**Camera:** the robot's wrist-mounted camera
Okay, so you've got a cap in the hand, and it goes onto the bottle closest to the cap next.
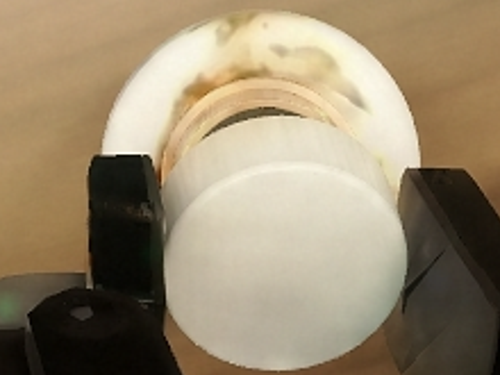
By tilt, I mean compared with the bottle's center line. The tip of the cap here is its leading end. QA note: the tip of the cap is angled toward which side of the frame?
Left

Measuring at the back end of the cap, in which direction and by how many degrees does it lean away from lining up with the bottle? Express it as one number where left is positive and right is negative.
-5°

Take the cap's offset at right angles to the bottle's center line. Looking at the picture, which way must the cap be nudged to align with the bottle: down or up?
Up

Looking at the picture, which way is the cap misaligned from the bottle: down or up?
Down

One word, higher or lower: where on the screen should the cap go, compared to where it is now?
higher

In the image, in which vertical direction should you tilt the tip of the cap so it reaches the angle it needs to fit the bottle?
Down

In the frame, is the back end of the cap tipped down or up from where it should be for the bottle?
down

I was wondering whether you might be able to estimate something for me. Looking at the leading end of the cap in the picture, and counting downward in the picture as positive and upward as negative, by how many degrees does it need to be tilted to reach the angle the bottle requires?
+22°
